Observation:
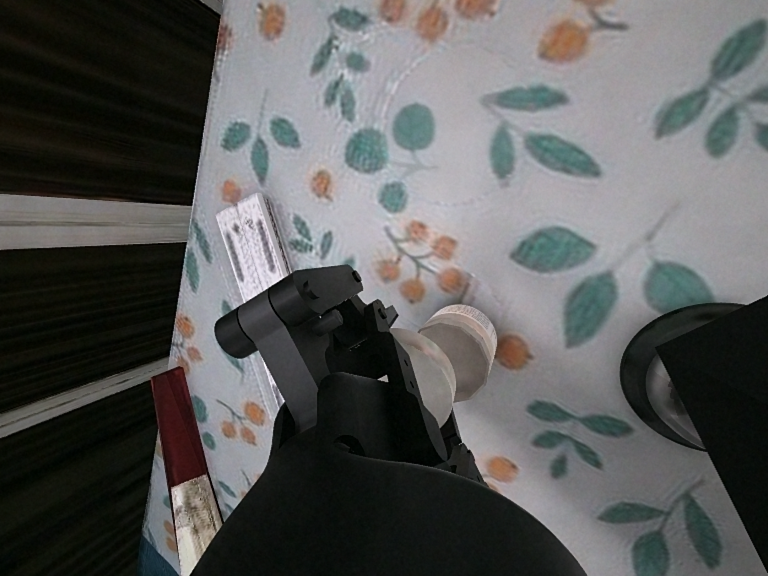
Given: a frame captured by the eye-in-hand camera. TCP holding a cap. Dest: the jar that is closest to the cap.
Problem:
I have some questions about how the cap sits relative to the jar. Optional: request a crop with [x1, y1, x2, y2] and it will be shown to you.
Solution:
[300, 270, 530, 500]
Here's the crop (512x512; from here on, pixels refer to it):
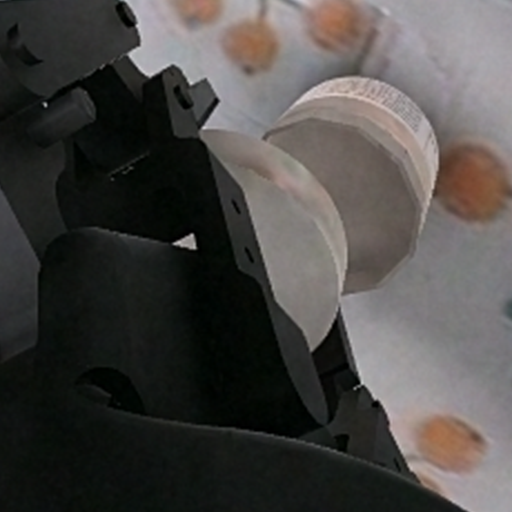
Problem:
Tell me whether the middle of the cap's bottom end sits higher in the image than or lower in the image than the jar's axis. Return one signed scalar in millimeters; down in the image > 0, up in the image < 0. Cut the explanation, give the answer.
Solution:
-2.9
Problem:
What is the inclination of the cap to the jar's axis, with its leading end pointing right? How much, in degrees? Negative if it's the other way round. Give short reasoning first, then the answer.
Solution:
Leading end at (224, 238)
10 mm back along its center line: (212, 264)
If it were straight, that would be at (207, 258)
The difference has a component of 4.6 px right
At about 4.43 px/mm, that's 4.6 / 4.43 = 1.0 mm
Its rear end leans asin(1.0 / 10) = 6° that way, so its leading end points left
Answer: -6
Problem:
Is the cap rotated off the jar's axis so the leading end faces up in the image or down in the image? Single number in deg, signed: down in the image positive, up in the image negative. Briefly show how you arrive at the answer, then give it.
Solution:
Leading end at (224, 238)
10 mm back along its center line: (212, 264)
If it were straight, that would be at (207, 258)
The difference has a component of 6.1 px down in the image
At about 4.31 px/mm, that's 6.1 / 4.31 = 1.4 mm
Its rear end leans asin(1.4 / 10) = 8° that way, so its leading end points up in the image
Answer: -8
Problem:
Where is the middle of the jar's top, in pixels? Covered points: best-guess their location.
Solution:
(323, 208)
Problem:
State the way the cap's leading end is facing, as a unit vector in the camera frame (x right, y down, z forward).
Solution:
[0.30, -0.32, 0.90]
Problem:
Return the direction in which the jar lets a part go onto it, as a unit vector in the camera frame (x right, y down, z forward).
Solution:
[0.40, -0.17, 0.90]
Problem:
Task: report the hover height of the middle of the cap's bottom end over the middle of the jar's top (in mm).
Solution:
31.5 mm
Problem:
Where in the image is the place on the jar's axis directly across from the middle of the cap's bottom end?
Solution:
(290, 264)
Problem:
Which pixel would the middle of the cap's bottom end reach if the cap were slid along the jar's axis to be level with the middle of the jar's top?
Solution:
(266, 188)
